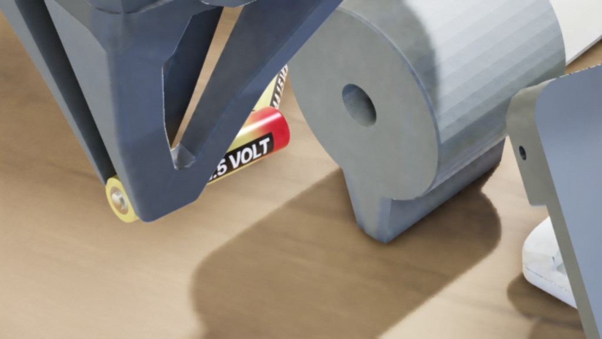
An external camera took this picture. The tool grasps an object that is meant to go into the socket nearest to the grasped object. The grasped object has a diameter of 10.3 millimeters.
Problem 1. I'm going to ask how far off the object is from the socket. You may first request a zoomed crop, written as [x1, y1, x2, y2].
[180, 0, 390, 210]
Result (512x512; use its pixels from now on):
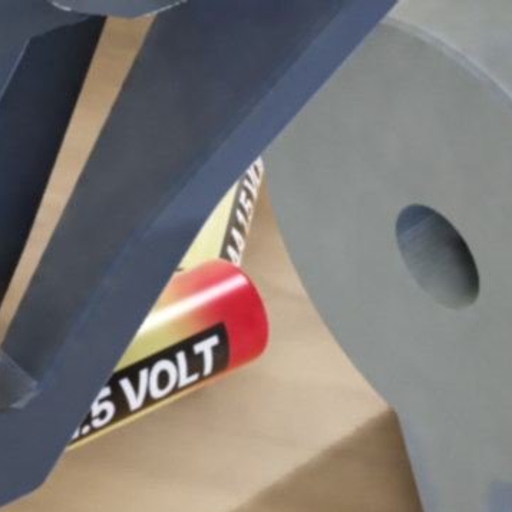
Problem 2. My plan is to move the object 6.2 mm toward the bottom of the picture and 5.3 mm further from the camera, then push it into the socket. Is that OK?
Not yet. Swing the object's tail end 6° toward the bottom of the picture and 5° further from the camera, pivoting on its leading end. Then make that move, and slide it straight in.
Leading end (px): [234, 308]
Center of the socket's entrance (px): [437, 257]
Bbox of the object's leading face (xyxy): [198, 256, 271, 360]
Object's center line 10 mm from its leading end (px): [151, 347]
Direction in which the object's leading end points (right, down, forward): [0.74, -0.37, 0.56]
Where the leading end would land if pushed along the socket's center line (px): [427, 186]
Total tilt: 8°
